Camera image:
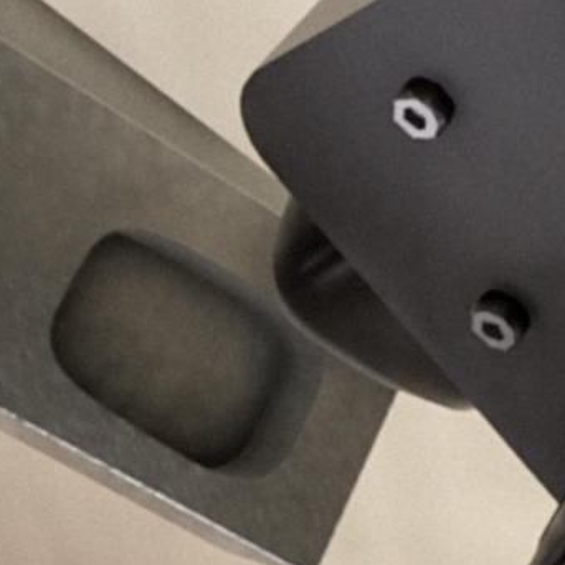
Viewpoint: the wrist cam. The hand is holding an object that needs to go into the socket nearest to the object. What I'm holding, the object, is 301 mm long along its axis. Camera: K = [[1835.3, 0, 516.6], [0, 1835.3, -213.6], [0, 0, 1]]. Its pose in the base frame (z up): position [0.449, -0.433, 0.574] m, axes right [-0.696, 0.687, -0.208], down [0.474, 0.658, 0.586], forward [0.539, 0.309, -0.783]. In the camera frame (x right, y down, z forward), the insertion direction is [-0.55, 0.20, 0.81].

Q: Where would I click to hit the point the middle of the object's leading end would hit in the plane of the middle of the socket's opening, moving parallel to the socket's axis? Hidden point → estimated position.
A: [306, 311]

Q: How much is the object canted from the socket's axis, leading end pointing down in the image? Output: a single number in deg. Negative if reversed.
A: 21

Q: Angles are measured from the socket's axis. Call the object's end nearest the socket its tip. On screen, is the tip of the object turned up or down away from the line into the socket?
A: down

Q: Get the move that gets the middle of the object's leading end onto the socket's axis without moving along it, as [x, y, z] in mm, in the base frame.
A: [5.8, -11.8, 13.0]

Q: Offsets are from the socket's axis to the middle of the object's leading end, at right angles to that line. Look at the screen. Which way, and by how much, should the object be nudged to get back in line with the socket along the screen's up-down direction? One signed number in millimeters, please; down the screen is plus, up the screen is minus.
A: +7.1 mm

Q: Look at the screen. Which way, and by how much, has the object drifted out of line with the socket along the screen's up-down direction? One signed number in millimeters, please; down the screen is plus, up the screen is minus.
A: -7.1 mm

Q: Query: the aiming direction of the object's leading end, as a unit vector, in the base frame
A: [1.00, 0.05, -0.02]

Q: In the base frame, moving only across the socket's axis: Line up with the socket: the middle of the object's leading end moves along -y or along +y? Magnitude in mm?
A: 11.8 mm -y

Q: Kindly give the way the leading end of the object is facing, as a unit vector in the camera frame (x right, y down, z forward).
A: [-0.66, 0.50, 0.57]

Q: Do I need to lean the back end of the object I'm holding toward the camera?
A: Yes.

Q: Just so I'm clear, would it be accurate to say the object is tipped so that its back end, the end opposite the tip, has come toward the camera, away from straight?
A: No

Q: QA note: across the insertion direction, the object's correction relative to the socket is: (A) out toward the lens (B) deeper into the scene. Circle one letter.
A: A

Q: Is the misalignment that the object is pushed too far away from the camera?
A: Yes

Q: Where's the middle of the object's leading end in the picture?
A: [350, 315]

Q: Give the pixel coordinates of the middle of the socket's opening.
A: [191, 352]

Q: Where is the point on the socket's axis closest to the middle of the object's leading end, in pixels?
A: [233, 357]

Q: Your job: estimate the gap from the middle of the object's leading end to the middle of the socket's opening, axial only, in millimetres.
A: 13.7
